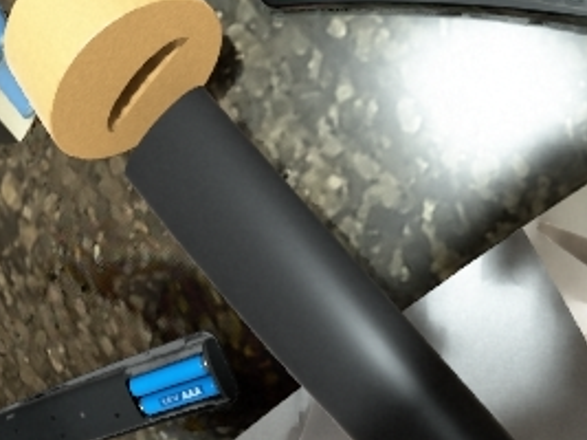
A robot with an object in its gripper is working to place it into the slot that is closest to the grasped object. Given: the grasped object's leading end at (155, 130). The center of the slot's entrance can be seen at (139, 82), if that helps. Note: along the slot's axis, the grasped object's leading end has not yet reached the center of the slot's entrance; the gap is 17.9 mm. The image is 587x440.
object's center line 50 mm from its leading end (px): (249, 243)
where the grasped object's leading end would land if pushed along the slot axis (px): (129, 97)
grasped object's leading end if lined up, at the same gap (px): (165, 115)

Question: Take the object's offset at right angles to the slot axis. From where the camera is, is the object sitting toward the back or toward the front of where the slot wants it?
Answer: back

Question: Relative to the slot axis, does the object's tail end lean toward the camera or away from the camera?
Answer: away

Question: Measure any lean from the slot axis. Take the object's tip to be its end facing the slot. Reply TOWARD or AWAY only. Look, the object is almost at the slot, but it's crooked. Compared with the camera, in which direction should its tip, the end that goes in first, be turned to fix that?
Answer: AWAY

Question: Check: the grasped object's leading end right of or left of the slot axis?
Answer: left

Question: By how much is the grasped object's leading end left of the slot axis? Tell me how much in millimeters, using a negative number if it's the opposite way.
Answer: 5
